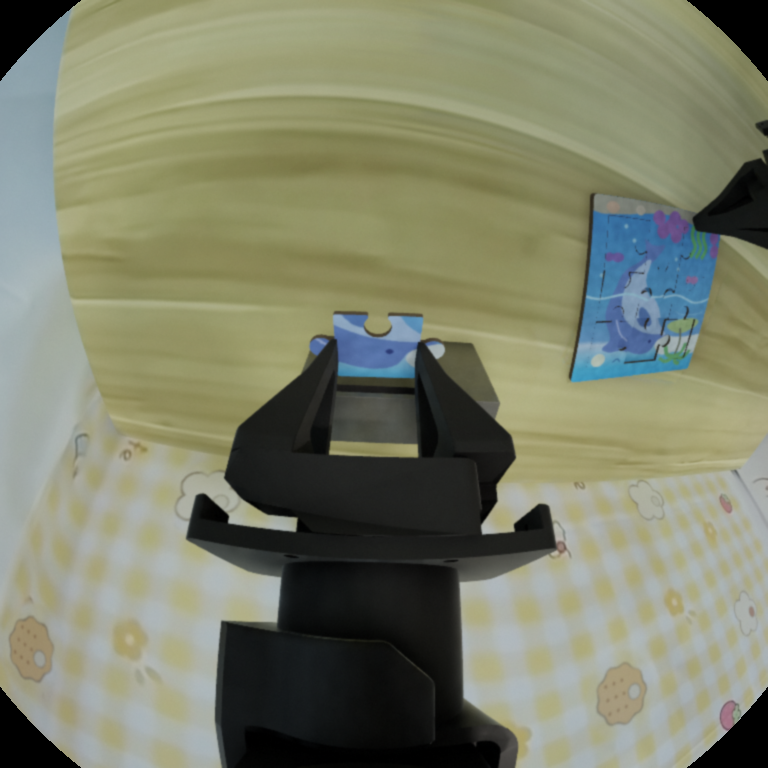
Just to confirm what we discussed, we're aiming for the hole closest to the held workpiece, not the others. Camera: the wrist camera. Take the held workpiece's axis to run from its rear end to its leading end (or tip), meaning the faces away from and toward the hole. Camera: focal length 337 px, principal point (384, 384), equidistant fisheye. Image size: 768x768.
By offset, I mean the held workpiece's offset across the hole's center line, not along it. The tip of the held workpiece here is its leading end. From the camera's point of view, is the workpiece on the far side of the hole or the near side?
The far side
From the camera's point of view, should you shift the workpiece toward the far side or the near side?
The near side
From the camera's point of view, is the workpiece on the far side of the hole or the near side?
The far side
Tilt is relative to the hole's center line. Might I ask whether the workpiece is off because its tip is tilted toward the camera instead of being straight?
No
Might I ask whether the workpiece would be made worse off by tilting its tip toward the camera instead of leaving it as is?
No
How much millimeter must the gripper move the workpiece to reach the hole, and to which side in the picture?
3.6 mm to the right
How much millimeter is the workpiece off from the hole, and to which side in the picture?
3.6 mm to the left
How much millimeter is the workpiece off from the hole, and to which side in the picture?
3.6 mm to the left
